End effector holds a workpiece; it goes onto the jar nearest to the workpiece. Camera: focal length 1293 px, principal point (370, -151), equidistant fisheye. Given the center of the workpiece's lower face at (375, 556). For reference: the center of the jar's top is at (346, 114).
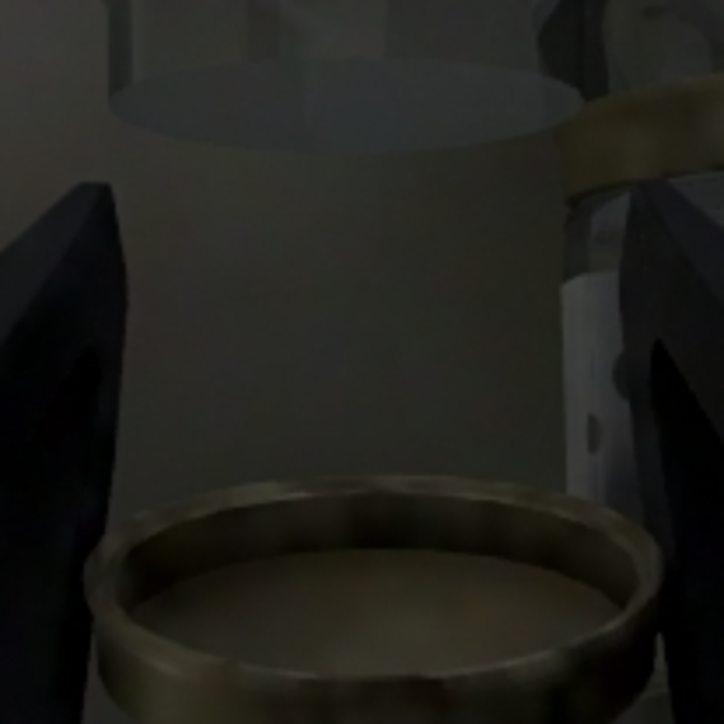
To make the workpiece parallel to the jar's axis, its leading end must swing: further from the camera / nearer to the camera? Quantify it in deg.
Further, 13 degrees
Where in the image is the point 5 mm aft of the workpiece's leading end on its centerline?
(375, 609)
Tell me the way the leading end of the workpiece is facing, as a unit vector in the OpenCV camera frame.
[-0.01, -0.98, 0.18]
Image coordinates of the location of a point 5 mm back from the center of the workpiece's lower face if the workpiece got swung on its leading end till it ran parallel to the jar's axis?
(375, 613)
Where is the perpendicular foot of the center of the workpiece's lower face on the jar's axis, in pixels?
(348, 557)
